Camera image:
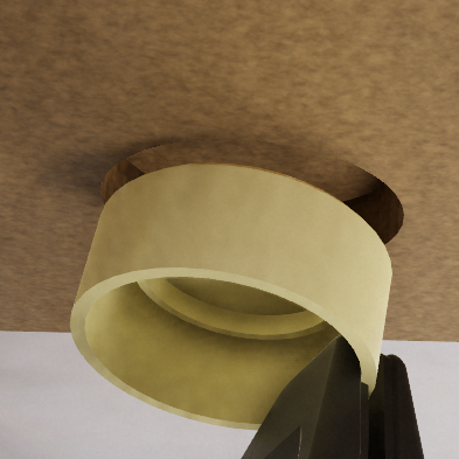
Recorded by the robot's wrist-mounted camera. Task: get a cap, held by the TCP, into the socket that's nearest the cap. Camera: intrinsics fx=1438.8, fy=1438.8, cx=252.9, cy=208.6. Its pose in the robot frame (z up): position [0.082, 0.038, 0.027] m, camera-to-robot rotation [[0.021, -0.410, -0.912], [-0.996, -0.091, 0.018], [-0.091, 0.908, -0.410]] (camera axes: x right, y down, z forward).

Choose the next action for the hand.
Tilt the cap's back end 6° to the right and 11° further from the camera, pivoting on its leading end. Move the cap 3.5 mm further from the camera. Then slide it straight in.
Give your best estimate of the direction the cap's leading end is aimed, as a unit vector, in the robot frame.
[-0.19, -0.10, -0.98]
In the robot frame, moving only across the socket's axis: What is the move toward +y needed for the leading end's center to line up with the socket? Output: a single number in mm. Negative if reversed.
-0.2
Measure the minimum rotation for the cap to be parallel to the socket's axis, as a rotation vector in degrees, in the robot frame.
[5, -11, 0]
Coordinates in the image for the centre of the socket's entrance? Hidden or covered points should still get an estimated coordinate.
[251, 209]
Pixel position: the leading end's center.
[245, 249]
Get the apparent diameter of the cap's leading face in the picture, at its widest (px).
296
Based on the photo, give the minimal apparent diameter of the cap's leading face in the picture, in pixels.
162
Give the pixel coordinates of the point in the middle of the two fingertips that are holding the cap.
[343, 376]
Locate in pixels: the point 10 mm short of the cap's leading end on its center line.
[227, 330]
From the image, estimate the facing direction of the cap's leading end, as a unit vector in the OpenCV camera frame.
[0.18, -0.80, 0.57]
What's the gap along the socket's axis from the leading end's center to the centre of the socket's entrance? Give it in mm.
6.2 mm
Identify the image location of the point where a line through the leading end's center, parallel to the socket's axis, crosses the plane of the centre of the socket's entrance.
[251, 195]
